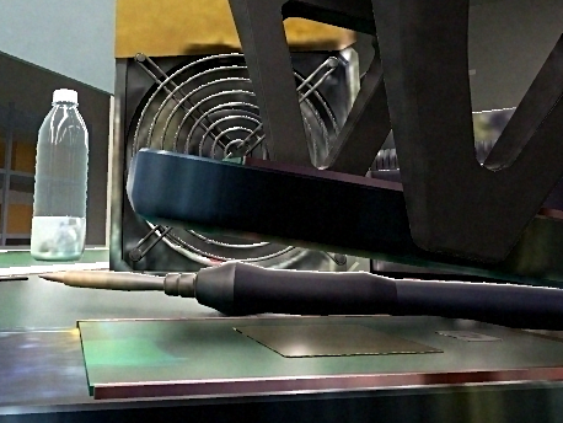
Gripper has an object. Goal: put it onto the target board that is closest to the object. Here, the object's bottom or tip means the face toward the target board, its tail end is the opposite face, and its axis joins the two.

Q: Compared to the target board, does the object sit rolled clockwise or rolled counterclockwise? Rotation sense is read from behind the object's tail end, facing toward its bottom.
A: Clockwise
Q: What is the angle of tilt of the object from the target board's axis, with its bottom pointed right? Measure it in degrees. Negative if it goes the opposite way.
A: -10
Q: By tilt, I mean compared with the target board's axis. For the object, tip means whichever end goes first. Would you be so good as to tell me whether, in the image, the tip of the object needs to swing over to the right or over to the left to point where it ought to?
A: It needs to swing 10° over to the right.
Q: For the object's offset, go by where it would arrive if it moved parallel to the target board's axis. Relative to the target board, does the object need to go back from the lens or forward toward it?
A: Forward toward the lens, 23 mm.
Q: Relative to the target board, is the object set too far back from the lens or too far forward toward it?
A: Too far back from the lens, 23 mm.
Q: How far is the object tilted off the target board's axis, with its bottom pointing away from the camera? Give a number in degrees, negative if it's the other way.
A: 3
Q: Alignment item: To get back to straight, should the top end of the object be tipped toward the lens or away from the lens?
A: The top end should be tipped 3° away from the lens.
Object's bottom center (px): (378, 250)
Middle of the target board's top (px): (318, 337)
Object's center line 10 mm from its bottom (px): (384, 204)
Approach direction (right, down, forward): [-0.01, 0.98, -0.18]
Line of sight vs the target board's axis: 81 degrees
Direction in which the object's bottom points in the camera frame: [-0.16, 0.98, -0.08]
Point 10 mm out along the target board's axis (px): (315, 279)
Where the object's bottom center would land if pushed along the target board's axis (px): (382, 322)
